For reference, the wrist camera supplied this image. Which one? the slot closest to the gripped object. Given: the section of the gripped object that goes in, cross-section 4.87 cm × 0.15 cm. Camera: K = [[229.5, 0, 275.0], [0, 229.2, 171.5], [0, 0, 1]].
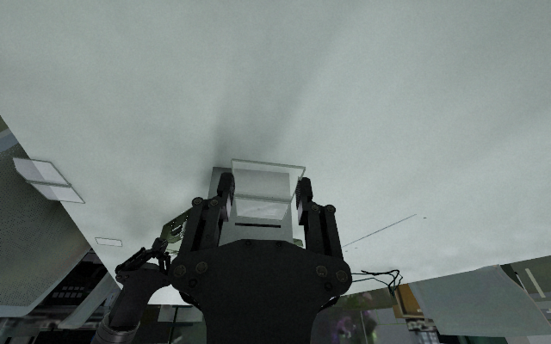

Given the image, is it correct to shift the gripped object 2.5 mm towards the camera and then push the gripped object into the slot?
No. Swing the gripped object's back end 2° right and 5° away from the camera, pivoting on its leading end. Turn it 4° counterclockwise, as seen from its back end. Then make that move, and slide it straight in.
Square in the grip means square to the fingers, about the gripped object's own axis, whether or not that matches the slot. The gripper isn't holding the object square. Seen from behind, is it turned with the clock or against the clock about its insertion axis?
It's turned with the clock.
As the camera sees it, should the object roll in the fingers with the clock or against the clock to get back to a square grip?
against the clock
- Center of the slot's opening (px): x=258, y=225
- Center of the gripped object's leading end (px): x=260, y=218
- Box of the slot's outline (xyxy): [234, 222, 280, 227]
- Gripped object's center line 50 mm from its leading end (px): x=263, y=199
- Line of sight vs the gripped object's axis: 19°
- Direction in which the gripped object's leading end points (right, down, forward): [-0.11, 0.50, 0.86]
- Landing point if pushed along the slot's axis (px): x=258, y=223
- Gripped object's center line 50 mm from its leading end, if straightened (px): x=266, y=195
